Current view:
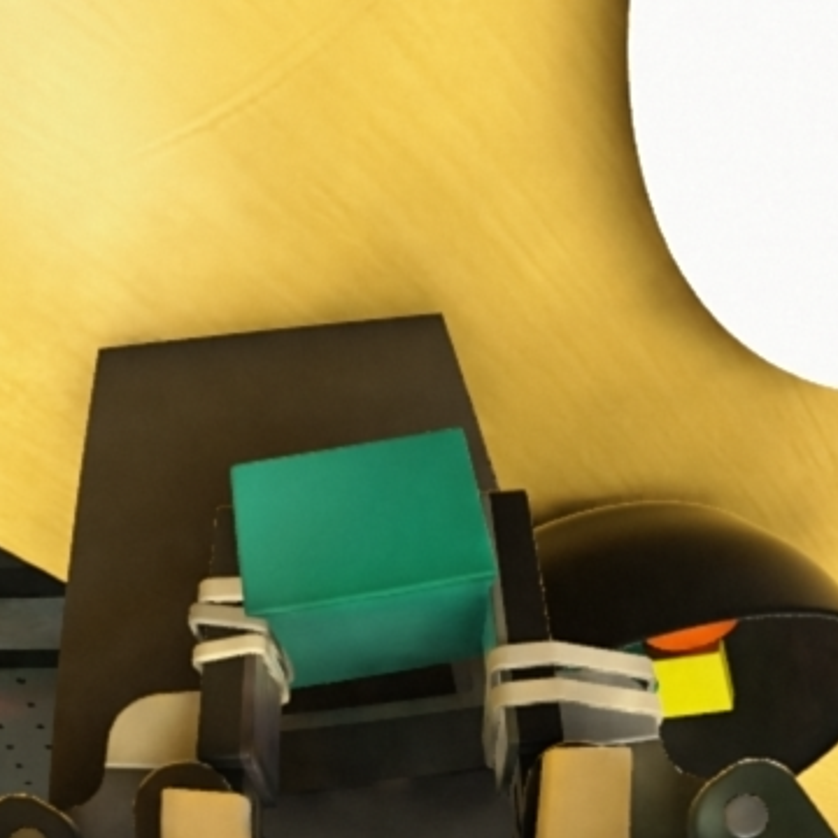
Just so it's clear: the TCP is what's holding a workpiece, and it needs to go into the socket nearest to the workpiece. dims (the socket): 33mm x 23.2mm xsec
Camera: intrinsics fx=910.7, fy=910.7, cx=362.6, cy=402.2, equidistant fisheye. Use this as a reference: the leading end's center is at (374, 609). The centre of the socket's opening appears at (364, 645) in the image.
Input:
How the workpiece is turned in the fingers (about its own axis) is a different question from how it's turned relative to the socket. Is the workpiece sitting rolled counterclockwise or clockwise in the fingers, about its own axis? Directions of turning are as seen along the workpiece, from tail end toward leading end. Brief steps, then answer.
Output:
Across its leading end, its midline runs from (276, 625) to (472, 592)
Square in the fingers, that would run from (276, 615) to (473, 602)
So it's rolled about 6° counterclockwise
Answer: counterclockwise

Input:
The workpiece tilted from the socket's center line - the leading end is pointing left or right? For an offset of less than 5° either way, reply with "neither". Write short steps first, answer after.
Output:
Leading end at (374, 609)
30 mm back along its center line: (359, 531)
If it were straight, that would be at (370, 483)
The difference has a component of 13.0 px left
At about 7.4 px/mm, that's 13.0 / 7.4 = 1.8 mm
Its tail end leans asin(1.8 / 30) = 3° that way, so its leading end points right
Answer: neither

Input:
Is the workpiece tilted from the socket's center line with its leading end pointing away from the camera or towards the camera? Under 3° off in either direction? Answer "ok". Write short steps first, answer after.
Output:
Leading end at (374, 609)
30 mm back along its center line: (359, 531)
If it were straight, that would be at (370, 483)
The difference has a component of 42.3 px towards the camera
At about 5.51 px/mm, that's 42.3 / 5.51 = 7.7 mm
Its tail end leans asin(7.7 / 30) = 15° that way, so its leading end points away from the camera
Answer: away

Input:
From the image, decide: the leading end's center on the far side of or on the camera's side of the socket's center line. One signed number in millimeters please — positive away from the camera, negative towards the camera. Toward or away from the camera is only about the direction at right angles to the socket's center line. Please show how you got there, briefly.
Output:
Leading end at (374, 609), socket at (364, 645)
Gap along the axis ≈ 6.9 mm
Pushed straight in, it lands at (375, 633)
Its miss has a component of 11.5 px away from the camera
Scale that way ≈ 4.94 px/mm
Offset = 11.5 / 4.94 = 2.3 mm
Answer: 2.3

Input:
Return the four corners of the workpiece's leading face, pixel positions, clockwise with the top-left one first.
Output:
(269, 563), (458, 531), (485, 656), (284, 690)

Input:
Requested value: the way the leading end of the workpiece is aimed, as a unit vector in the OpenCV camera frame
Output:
[0.08, 0.55, 0.83]

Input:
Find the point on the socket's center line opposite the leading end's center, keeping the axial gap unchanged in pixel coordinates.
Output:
(362, 621)
